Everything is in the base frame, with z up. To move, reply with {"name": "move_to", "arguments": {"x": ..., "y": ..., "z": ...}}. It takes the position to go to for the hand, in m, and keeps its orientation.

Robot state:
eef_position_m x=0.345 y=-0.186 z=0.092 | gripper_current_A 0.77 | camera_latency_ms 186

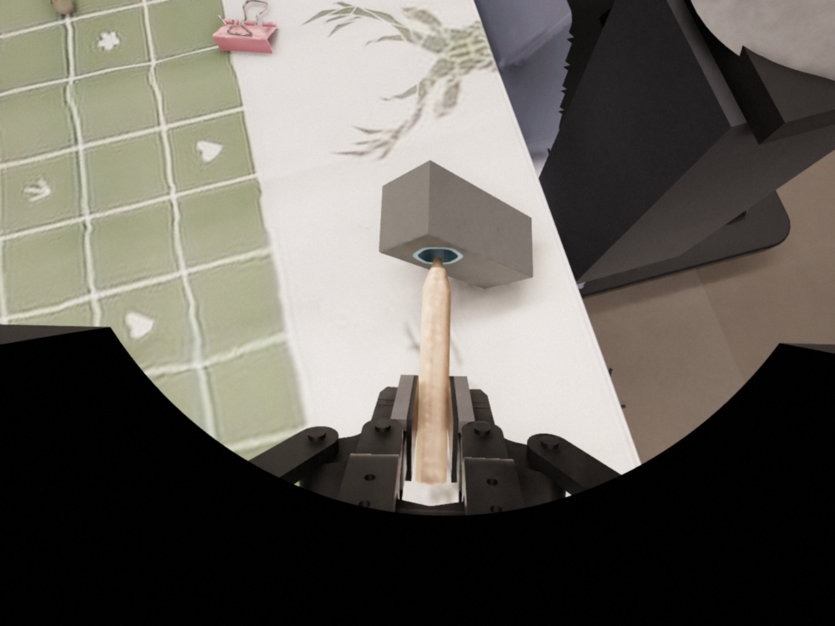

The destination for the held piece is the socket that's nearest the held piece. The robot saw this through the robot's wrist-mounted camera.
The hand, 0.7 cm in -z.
{"name": "move_to", "arguments": {"x": 0.345, "y": -0.186, "z": 0.085}}
